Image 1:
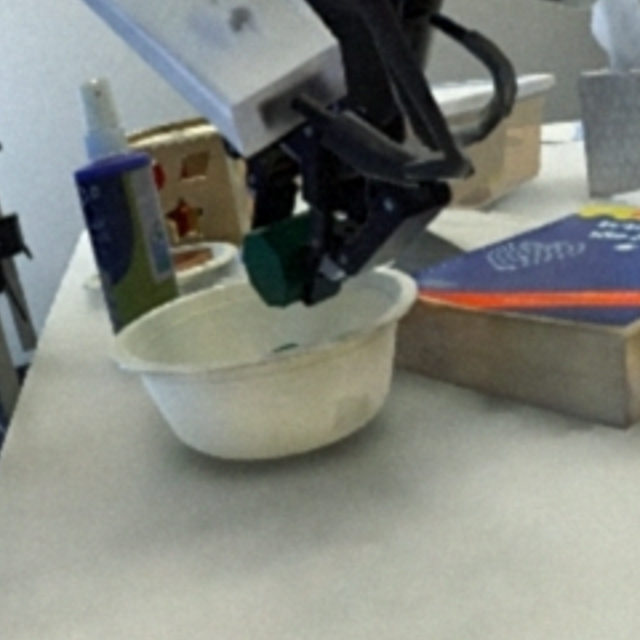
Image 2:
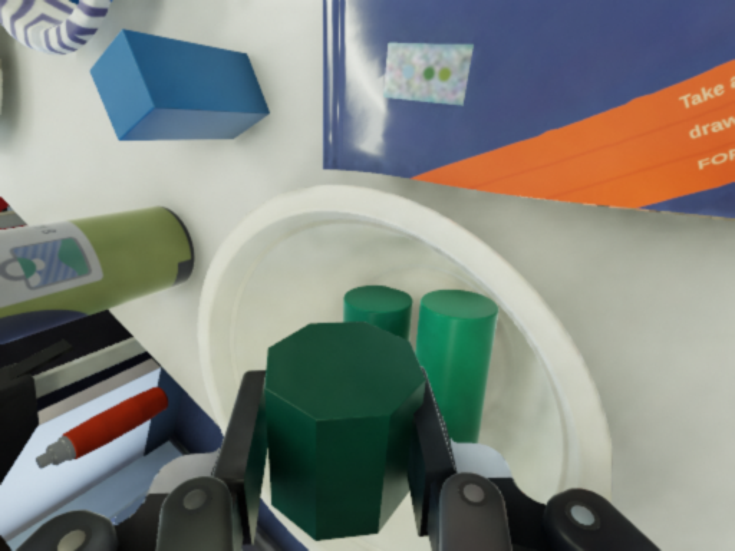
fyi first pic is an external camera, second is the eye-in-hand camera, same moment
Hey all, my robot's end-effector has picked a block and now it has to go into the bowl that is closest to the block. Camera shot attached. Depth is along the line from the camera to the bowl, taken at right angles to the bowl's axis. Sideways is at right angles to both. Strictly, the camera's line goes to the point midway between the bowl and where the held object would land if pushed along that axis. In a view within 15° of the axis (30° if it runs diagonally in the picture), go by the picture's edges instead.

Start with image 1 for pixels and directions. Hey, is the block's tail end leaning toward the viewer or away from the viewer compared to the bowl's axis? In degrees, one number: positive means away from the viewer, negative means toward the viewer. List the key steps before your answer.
If it were straight, the block would be seen about 76° from end-on
It's seen about 77° from end-on
Its tail end leans 77 - 76 = 1° away from the viewer, so its leading end points toward the viewer
=> +1
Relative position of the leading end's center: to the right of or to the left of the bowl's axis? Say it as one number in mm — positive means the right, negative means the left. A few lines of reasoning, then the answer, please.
Leading end at (308,292), bowl at (261,311)
Gap along the axis ≈ 4.9 mm
Pushed straight in, it lands at (310,301)
Its miss has a component of 49.7 px to the right
Scale that way ≈ 2.02 px/mm
Offset = 49.7 / 2.02 = 24.6 mm
=> +24.6
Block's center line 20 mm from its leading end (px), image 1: (296,254)
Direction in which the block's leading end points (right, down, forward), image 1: [0.28, 0.88, 0.39]
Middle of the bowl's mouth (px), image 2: (350,417)
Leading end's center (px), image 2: (381,386)
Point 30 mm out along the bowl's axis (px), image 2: (292,474)
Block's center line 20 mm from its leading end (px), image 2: (339,424)
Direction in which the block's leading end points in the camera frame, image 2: [0.59, -0.32, 0.74]
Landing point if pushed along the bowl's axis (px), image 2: (389,379)
